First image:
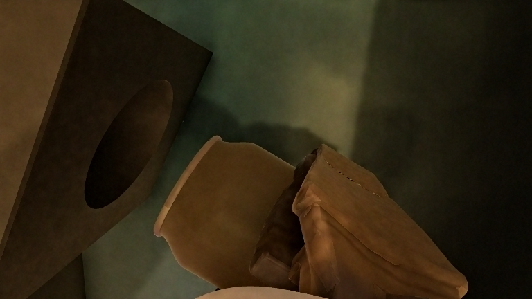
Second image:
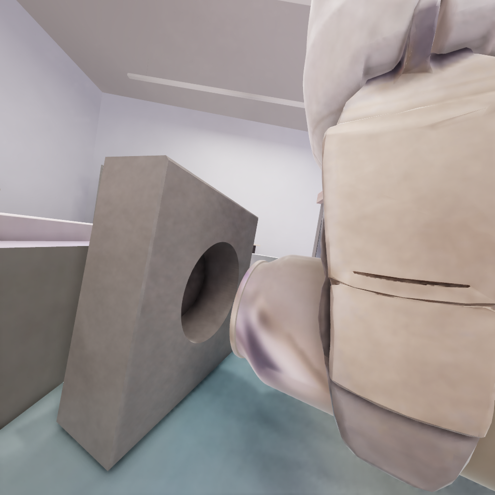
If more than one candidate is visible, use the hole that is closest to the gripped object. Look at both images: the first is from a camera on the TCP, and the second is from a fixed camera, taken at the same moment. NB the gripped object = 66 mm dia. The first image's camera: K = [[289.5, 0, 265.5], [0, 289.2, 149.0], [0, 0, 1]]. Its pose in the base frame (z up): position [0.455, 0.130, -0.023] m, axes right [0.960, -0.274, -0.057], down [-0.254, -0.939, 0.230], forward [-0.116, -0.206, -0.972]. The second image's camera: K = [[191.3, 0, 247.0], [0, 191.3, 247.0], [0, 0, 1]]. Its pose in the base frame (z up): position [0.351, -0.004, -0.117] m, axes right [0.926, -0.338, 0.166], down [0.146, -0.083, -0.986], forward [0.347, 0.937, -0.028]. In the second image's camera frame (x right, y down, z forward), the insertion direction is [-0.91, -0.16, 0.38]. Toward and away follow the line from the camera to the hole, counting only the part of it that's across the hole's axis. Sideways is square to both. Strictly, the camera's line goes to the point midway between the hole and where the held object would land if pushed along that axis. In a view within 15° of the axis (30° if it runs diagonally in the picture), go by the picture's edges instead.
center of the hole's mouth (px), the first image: [136, 144]
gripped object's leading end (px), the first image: [187, 182]
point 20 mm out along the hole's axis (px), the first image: [174, 162]
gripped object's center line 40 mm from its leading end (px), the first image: [258, 224]
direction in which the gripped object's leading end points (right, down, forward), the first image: [-0.86, -0.51, -0.03]
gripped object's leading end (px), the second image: [253, 305]
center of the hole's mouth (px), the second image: [216, 290]
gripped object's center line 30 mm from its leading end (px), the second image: [306, 320]
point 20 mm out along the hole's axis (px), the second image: [243, 298]
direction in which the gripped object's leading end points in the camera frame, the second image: [-0.89, -0.12, 0.44]
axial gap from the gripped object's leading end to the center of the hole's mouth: 29.5 mm
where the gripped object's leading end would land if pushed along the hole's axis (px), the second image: [211, 292]
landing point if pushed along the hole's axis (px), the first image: [131, 155]

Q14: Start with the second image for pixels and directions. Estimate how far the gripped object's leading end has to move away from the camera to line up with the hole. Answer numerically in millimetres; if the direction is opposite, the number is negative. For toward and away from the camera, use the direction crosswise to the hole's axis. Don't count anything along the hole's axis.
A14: +6.0

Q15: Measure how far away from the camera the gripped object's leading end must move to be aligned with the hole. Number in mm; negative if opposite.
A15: +6.0

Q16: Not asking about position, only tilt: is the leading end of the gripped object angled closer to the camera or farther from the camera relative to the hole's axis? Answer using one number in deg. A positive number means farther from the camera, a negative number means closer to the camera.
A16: +4

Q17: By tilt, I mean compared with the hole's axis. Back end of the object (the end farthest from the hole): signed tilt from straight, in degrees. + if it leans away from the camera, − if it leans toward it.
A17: -4°

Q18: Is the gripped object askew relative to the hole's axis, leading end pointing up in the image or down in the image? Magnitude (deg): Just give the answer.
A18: down, 1°
